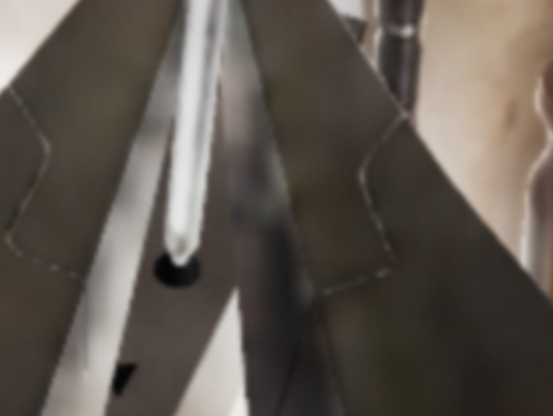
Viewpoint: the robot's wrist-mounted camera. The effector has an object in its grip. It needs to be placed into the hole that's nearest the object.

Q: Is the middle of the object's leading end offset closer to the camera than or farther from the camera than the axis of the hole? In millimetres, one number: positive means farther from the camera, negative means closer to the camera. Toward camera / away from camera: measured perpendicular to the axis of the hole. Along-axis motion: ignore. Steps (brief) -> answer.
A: Leading end at (179, 259), hole at (177, 269)
Gap along the axis ≈ 7.2 mm
Pushed straight in, it lands at (174, 297)
Its miss has a component of 27.9 px closer to the camera
Scale that way ≈ 6.13 px/mm
Offset = 27.9 / 6.13 = 4.6 mm
=> -4.6
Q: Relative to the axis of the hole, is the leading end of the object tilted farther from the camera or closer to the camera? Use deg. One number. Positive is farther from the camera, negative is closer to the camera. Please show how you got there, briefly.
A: Leading end at (179, 259)
30 mm back along its center line: (201, 95)
If it were straight, that would be at (200, 80)
The difference has a component of 13.8 px closer to the camera
At about 5.76 px/mm, that's 13.8 / 5.76 = 2.4 mm
Its rear end leans asin(2.4 / 30) = 5° that way, so its leading end points farther from the camera
=> 5
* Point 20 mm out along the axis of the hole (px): (190, 161)
